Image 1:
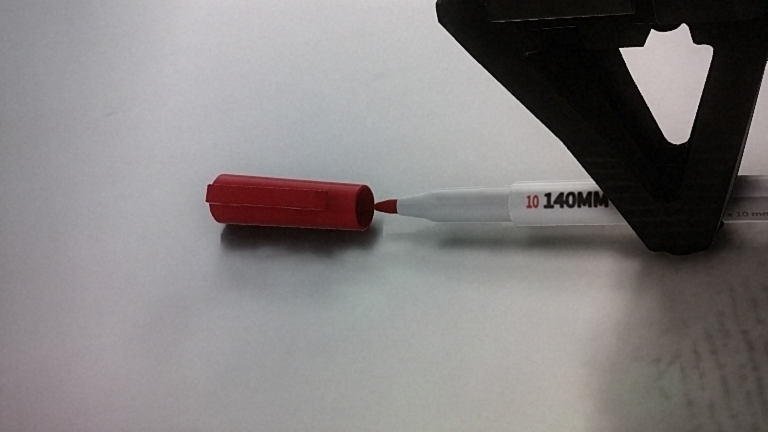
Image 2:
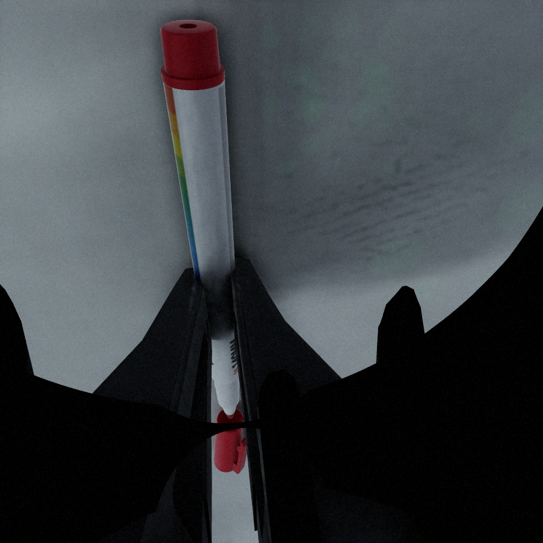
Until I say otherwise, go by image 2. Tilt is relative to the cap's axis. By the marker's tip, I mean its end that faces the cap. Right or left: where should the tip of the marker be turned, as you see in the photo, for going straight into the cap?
left
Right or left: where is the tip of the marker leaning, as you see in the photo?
right
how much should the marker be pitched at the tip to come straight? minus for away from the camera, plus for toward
+2°
